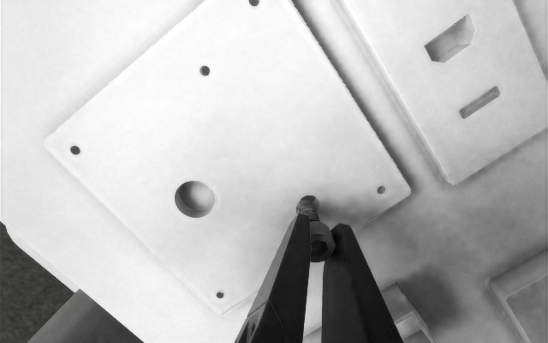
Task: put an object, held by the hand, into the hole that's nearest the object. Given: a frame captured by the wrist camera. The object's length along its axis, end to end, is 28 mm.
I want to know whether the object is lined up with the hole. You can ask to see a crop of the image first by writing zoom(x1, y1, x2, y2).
zoom(250, 180, 350, 280)
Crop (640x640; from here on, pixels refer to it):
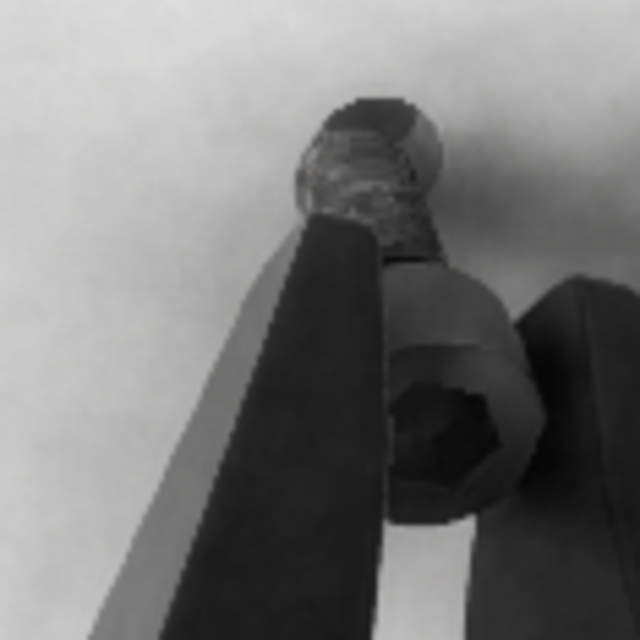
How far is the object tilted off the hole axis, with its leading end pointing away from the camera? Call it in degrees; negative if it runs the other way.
-5
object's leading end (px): [351, 176]
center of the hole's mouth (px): [377, 158]
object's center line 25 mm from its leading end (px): [422, 402]
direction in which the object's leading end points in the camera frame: [-0.07, -0.40, 0.91]
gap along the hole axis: 1.5 mm
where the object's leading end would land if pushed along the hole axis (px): [348, 166]
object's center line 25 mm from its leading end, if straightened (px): [409, 370]
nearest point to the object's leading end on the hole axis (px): [380, 168]
